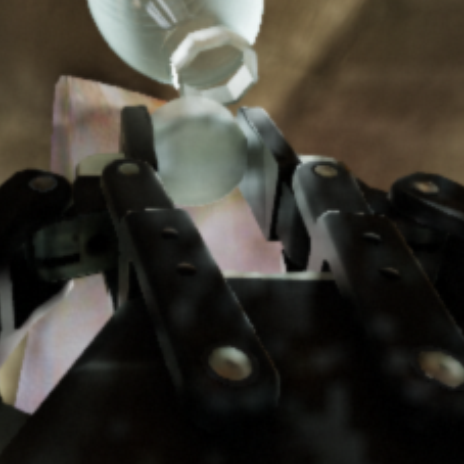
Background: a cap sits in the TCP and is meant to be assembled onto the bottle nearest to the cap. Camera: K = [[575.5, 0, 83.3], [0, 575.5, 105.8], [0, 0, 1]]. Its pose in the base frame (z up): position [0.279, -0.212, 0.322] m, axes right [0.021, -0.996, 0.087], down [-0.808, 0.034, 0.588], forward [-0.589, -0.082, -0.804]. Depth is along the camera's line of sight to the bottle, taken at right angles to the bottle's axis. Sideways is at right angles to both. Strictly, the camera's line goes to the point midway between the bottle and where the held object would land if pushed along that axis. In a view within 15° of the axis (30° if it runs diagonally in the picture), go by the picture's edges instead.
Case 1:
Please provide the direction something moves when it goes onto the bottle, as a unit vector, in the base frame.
[0.00, 0.00, -1.00]

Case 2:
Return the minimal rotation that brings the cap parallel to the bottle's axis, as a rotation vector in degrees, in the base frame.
[5, -14, 0]

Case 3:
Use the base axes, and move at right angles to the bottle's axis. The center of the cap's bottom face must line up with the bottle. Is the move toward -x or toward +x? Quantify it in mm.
+x, 17.0 mm

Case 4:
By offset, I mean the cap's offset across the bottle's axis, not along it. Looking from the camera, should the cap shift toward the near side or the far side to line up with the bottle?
Near side

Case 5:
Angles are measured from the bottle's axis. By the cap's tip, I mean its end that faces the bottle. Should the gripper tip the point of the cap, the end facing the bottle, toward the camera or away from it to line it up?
Toward the camera

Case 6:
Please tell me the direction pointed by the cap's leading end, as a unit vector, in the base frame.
[-0.24, -0.09, -0.97]

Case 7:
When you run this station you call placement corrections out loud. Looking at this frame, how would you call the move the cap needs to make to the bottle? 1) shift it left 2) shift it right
2

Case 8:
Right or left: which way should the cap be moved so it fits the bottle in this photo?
right

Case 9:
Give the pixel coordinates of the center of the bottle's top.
[217, 76]

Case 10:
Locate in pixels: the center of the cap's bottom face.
[189, 143]

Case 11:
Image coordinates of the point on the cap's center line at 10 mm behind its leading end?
[195, 159]

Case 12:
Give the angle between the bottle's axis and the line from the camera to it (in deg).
38°

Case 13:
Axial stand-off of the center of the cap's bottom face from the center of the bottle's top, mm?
8.8 mm

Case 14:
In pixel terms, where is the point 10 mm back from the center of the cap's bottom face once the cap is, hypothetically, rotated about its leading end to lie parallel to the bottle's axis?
[197, 166]

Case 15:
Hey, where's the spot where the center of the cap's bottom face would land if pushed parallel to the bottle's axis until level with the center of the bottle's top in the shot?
[182, 124]

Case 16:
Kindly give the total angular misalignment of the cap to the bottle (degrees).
15°
